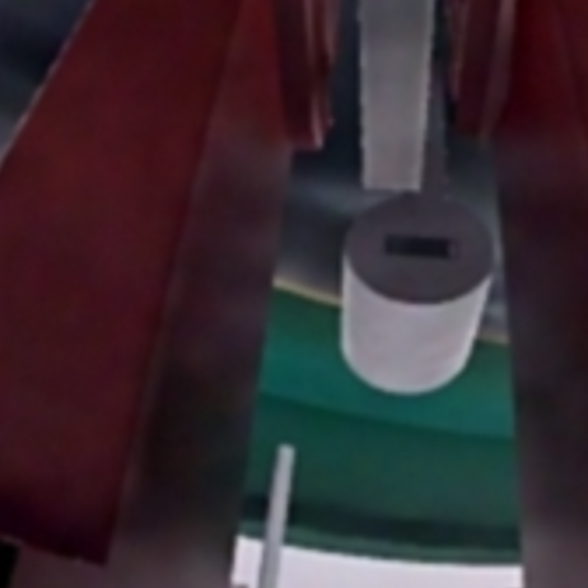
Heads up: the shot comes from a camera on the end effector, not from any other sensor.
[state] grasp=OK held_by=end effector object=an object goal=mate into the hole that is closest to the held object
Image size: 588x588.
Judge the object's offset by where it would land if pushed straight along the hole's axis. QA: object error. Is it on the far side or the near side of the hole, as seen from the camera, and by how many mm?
Far side, 2.2 mm
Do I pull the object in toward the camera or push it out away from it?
Pull it in toward the camera, 2.2 mm.
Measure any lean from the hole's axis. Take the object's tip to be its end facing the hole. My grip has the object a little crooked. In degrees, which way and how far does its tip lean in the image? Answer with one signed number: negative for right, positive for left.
-2°
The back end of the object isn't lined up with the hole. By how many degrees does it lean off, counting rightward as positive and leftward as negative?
-2°
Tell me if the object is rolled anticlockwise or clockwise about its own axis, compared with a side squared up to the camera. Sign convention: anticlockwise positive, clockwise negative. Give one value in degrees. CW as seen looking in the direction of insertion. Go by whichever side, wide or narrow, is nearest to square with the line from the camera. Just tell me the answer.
-1
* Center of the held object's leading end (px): (391, 184)
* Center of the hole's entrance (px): (420, 246)
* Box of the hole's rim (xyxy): [387, 235, 453, 257]
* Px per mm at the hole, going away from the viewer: 4.7
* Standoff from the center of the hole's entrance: 12.6 mm
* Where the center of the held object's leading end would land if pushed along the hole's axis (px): (387, 233)
